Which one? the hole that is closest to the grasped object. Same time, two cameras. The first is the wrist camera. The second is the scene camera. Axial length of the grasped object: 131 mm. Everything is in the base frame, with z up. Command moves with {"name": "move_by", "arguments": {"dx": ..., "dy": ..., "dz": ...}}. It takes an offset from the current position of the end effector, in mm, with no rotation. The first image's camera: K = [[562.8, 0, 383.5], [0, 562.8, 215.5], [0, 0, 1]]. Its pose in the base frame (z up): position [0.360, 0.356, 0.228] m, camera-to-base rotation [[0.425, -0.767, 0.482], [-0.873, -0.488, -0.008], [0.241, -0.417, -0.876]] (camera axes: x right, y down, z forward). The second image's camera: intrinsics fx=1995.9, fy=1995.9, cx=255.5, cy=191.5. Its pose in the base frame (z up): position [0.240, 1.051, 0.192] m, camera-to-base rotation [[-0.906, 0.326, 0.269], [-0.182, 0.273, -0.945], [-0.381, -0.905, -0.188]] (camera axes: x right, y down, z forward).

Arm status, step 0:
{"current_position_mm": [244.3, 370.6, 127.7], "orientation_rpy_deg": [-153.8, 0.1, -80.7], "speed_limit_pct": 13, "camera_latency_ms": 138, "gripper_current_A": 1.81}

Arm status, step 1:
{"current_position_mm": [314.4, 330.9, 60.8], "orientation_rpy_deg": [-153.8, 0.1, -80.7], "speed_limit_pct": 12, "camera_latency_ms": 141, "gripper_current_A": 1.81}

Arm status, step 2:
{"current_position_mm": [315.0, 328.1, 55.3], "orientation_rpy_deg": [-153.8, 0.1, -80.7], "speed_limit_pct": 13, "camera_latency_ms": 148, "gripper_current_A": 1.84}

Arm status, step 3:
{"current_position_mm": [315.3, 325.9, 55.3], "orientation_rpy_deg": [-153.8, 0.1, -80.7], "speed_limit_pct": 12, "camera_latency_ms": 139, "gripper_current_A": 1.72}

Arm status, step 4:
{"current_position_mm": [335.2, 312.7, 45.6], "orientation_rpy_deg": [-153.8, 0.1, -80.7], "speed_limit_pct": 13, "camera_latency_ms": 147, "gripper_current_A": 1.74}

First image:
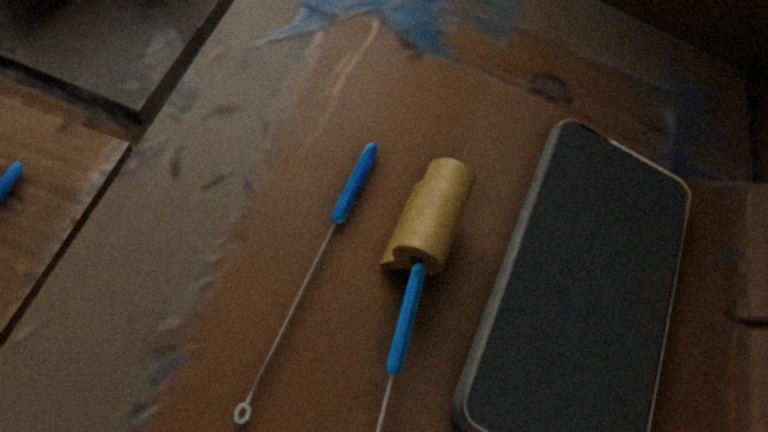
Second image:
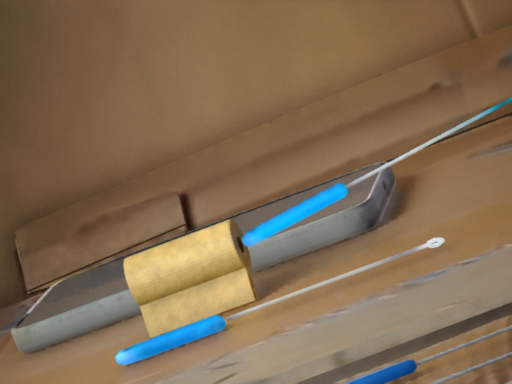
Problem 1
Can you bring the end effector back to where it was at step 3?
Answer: {"name": "move_by", "arguments": {"dx": -19.9, "dy": 13.2, "dz": 9.7}}

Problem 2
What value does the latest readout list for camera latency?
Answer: 147 ms

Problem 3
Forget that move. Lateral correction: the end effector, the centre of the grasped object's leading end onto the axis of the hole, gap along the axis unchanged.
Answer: {"name": "move_by", "arguments": {"dx": -0.1, "dy": 1.9, "dz": 0.1}}
